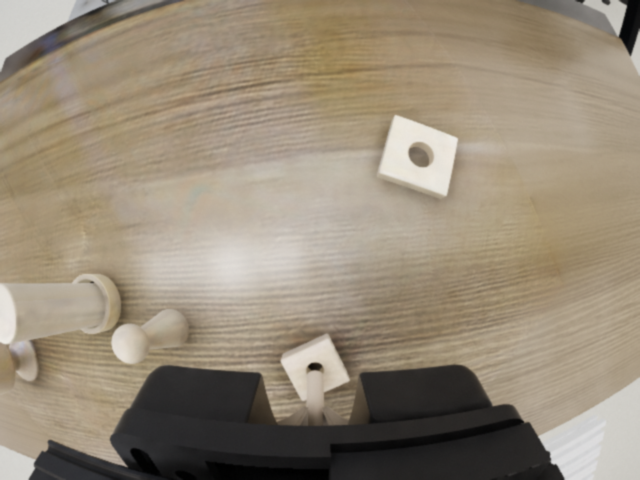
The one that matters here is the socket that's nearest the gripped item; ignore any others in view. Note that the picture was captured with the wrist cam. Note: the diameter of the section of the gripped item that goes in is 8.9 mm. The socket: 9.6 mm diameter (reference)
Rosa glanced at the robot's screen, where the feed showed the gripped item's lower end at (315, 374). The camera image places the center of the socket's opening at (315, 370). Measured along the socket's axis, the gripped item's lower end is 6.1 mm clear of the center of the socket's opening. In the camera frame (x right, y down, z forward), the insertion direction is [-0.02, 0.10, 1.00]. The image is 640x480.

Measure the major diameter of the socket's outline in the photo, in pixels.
18
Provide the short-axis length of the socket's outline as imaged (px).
16
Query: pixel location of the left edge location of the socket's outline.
(306, 371)
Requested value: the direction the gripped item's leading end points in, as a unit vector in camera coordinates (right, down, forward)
[0.00, -0.46, 0.89]
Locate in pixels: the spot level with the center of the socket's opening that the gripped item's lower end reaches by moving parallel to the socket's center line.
(315, 371)
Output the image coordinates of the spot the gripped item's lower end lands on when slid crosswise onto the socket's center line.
(315, 374)
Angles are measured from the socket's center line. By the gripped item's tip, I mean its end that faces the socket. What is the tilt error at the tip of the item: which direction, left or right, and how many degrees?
Right, 2°
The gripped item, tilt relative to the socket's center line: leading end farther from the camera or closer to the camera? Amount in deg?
33° closer
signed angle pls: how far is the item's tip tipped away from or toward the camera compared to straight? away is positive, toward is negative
-33°
